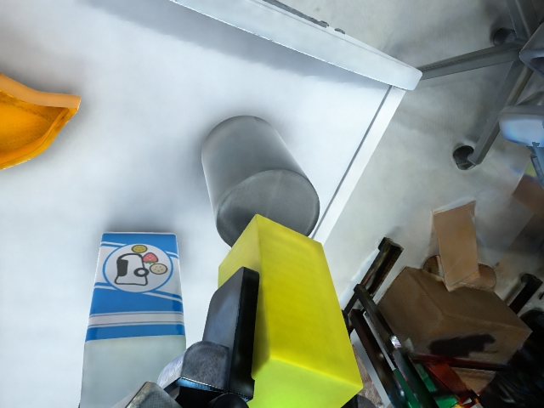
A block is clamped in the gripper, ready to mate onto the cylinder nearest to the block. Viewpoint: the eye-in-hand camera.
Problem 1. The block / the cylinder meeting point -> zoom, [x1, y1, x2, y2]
[60, 78, 390, 408]
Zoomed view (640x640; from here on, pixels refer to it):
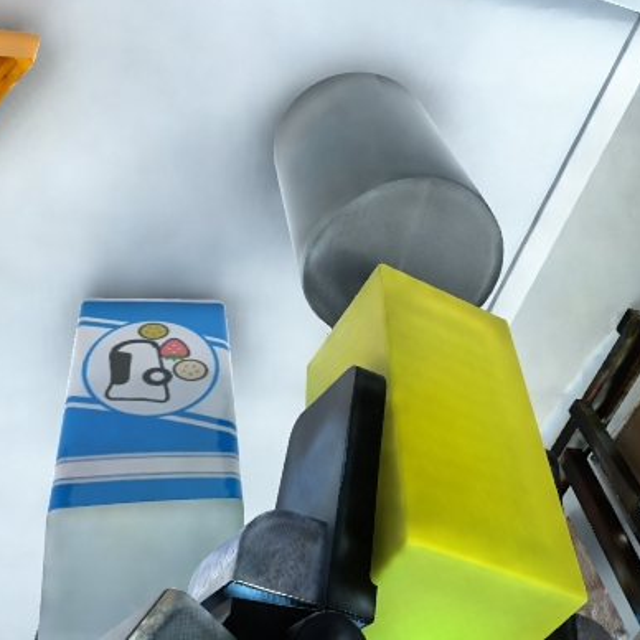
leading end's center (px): (406, 342)
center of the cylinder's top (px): (405, 268)
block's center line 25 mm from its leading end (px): (417, 436)
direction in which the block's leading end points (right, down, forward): [-0.09, -0.55, 0.83]
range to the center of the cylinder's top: 17.5 cm
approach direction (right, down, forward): [-0.24, -0.51, 0.82]
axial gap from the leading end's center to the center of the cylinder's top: 16.4 mm
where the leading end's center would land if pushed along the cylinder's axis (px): (388, 295)

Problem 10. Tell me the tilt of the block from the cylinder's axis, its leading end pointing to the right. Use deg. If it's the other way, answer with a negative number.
9

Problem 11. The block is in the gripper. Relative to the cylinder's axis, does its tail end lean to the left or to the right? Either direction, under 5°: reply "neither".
left

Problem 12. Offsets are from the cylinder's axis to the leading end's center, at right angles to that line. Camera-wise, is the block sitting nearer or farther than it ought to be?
farther

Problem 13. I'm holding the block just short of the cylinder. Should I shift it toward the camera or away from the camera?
I should shift it toward the camera.

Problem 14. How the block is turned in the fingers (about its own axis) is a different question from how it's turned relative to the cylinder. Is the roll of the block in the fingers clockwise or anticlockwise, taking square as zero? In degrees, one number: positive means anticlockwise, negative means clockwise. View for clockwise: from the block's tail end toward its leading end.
2
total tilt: 9°
